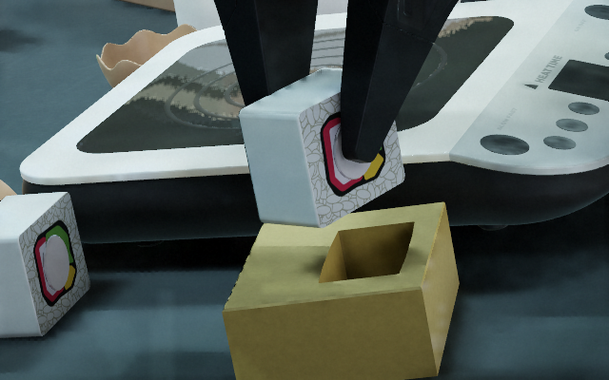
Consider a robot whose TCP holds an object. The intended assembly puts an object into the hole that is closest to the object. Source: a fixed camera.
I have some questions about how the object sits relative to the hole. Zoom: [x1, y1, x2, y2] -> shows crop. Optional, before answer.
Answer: [180, 30, 530, 380]
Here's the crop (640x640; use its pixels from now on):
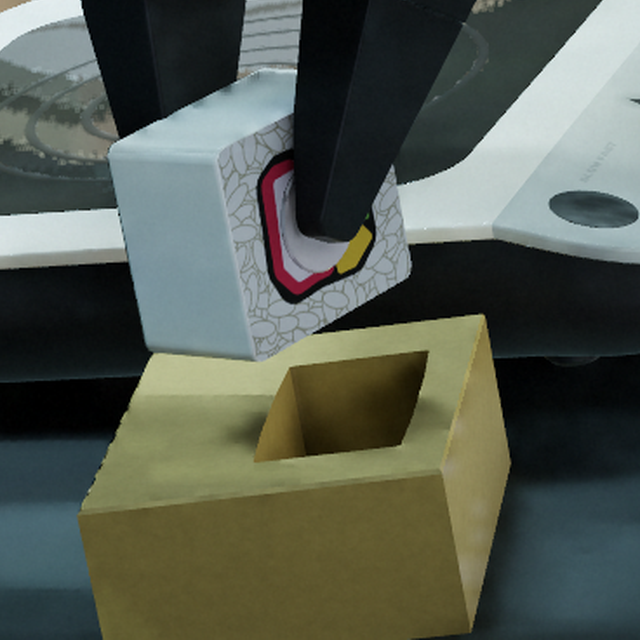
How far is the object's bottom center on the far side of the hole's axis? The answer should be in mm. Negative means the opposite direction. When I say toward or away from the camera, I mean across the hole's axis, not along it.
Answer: +0.4
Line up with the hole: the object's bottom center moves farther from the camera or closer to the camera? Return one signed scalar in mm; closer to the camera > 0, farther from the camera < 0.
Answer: +0.4
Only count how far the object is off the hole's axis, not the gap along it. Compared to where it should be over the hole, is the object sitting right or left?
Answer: left
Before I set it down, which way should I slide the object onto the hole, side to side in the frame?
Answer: Right
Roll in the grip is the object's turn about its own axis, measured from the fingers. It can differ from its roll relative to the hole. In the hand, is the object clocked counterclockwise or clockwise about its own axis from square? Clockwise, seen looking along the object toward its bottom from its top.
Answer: Clockwise
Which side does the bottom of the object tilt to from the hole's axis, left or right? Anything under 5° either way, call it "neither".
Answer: neither
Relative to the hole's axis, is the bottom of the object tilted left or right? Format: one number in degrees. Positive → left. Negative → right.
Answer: 0
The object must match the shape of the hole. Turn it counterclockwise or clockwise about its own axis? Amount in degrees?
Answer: Counterclockwise, 30°
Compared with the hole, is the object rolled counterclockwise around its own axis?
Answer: No
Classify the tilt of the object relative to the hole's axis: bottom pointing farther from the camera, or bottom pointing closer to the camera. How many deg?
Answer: Closer, 1°
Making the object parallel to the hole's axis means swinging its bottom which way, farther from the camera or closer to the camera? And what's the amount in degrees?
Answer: Farther, 1°
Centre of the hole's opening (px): (343, 405)
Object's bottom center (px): (281, 315)
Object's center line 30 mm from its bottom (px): (242, 113)
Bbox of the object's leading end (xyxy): [146, 267, 414, 366]
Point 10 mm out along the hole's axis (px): (330, 339)
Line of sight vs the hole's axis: 70°
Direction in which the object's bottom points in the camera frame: [0.18, 0.94, 0.30]
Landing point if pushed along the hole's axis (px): (300, 412)
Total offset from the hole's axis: 6.2 mm
